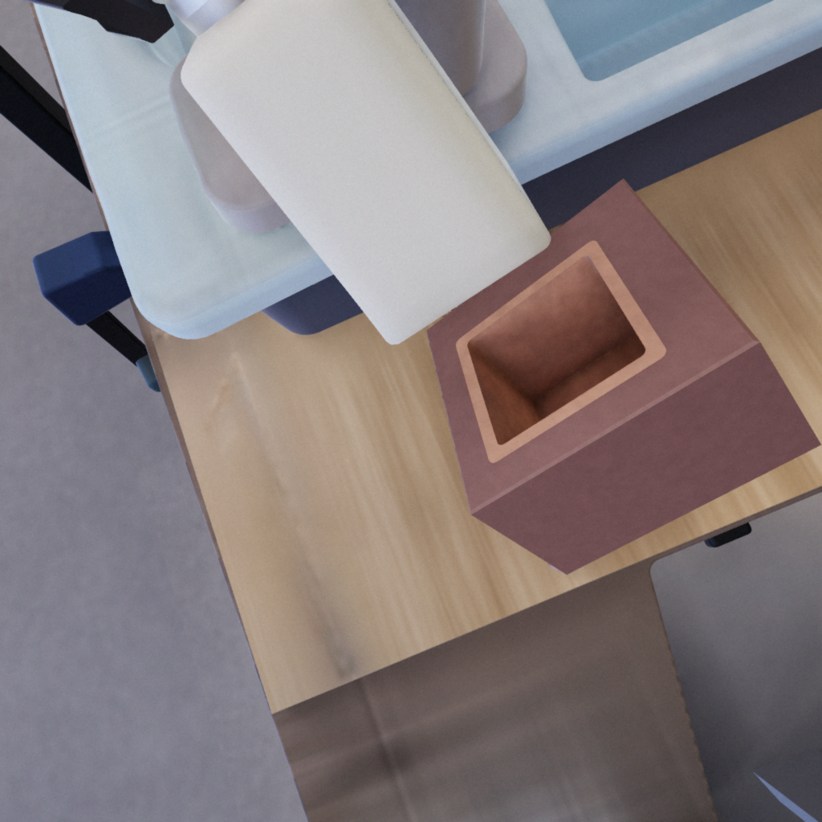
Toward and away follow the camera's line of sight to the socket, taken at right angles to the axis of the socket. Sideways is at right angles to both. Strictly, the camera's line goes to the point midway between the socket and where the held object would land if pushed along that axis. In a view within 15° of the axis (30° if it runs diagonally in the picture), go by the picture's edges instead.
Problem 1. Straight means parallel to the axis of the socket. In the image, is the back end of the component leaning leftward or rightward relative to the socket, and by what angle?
Rightward, 7°
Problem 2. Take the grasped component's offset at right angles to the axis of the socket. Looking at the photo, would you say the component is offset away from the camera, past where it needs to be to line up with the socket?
Yes
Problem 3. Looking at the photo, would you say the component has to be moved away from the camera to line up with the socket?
No
